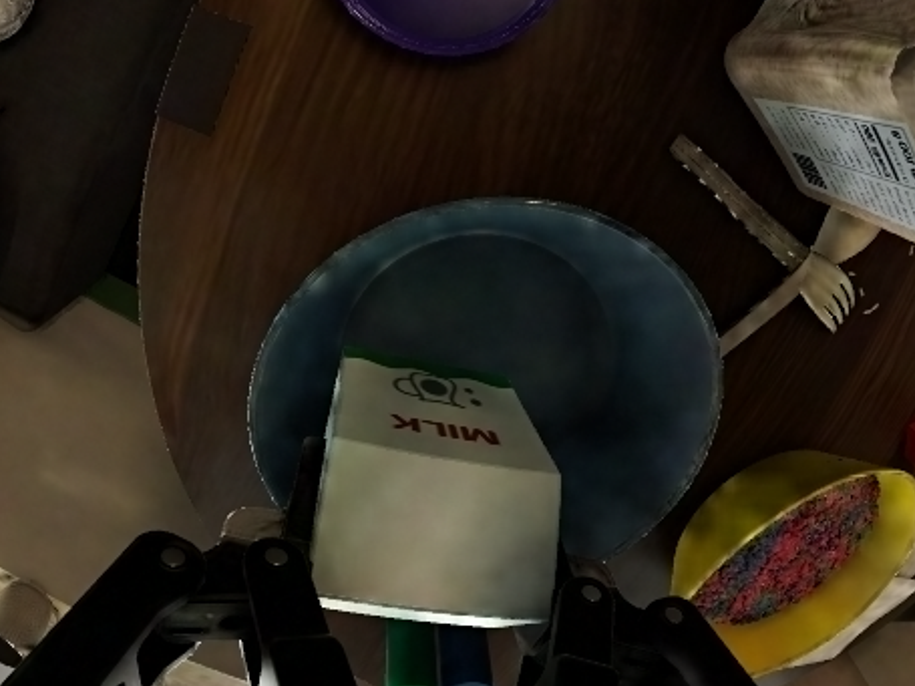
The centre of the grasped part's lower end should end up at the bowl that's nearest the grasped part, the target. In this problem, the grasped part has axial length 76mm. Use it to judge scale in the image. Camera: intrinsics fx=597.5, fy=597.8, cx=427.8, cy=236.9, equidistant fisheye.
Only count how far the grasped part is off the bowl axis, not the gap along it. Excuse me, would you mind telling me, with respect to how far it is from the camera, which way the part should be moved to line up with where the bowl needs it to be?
Farther from the camera

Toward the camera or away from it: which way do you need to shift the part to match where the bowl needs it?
Away

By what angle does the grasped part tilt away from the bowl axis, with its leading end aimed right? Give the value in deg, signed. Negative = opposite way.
-4

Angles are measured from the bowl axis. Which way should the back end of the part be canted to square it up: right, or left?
It should be canted left.

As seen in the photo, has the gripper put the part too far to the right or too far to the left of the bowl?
It has put it too far to the left.

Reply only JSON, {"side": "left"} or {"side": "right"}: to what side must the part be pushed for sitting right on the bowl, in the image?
{"side": "right"}

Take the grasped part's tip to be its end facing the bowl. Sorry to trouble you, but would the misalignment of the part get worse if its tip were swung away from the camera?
Yes

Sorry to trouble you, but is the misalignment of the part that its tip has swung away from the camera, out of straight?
Yes

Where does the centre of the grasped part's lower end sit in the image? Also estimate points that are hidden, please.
(408, 435)

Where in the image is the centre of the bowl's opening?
(496, 442)

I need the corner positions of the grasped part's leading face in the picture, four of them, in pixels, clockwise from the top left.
(344, 343), (509, 375), (465, 511), (314, 487)

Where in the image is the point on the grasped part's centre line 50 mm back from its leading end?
(422, 534)

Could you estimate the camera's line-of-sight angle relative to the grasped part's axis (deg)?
29°

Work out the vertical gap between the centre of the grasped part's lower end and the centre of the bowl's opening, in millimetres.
19 mm

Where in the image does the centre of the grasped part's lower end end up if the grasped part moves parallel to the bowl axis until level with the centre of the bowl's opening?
(408, 402)
